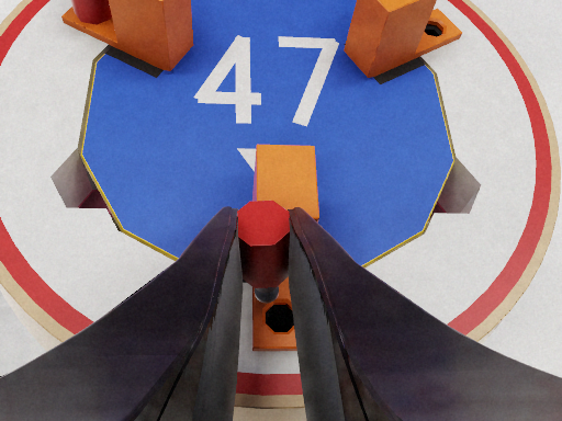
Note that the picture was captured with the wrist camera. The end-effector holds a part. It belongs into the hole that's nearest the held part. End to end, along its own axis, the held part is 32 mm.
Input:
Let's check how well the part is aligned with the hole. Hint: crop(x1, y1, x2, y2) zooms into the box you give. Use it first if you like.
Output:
crop(170, 200, 330, 360)
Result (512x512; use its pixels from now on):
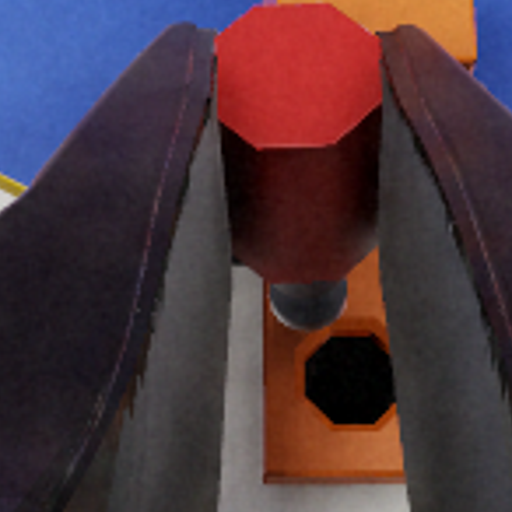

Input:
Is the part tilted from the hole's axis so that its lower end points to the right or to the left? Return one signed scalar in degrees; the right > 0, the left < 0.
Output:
+8

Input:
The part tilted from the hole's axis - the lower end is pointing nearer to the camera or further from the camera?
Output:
nearer

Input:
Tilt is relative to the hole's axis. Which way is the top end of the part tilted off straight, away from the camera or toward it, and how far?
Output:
Away from the camera, 8 degrees

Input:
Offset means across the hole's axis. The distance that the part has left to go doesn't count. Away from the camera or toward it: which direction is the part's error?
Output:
Away from the camera.
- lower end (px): [310, 319]
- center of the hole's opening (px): [352, 373]
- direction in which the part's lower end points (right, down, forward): [0.02, 0.63, 0.77]
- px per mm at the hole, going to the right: 12.8
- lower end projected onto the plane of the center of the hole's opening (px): [309, 325]
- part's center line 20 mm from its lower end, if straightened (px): [330, 216]
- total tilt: 11°
